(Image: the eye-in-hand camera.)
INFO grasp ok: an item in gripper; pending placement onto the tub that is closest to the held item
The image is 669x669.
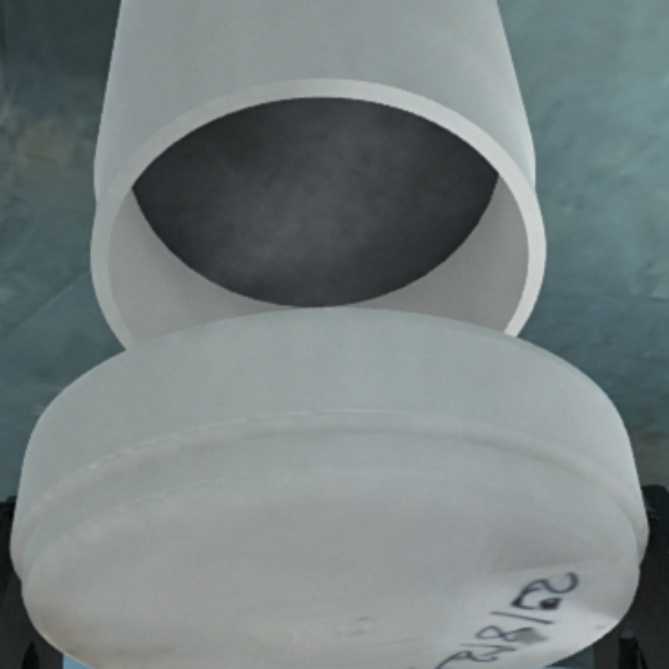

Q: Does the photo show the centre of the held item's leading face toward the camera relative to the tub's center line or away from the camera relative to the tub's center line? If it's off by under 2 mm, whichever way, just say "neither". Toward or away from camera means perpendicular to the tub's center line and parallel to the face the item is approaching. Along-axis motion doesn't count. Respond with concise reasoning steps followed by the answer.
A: Leading end at (329, 489), tub at (320, 287)
Gap along the axis ≈ 26.2 mm
Pushed straight on, it lands at (321, 314)
Its miss has a component of 27.9 px away from the camera
Scale that way ≈ 6.13 px/mm
Offset = 27.9 / 6.13 = 4.6 mm
So: Away

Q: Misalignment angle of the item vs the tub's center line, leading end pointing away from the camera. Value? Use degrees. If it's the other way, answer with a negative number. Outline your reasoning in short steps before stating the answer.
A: If it were straight, the item would be seen about 55° from end-on
It's seen about 62° from end-on
Its tail end leans 62 - 55 = 7° away from the camera, so its leading end points toward the camera
So: -7

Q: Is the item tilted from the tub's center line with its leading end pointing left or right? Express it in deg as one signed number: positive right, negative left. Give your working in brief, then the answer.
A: Leading end at (329, 489)
10 mm back along its center line: (331, 574)
If it were straight, that would be at (332, 569)
The difference has a component of 1.1 px left
At about 9.74 px/mm, that's 1.1 / 9.74 = 0.1 mm
Its tail end leans asin(0.1 / 10) = 1° that way, so its leading end points right
So: 1

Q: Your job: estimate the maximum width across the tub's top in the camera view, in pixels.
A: 452

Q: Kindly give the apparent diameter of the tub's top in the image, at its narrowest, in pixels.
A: 349

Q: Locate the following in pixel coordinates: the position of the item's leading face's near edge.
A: (320, 300)

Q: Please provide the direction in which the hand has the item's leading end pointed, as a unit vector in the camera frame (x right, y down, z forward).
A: [-0.03, -0.89, 0.45]

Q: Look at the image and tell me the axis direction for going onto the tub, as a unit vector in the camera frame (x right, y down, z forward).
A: [-0.04, -0.84, 0.55]

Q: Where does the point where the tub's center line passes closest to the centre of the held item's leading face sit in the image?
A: (327, 464)
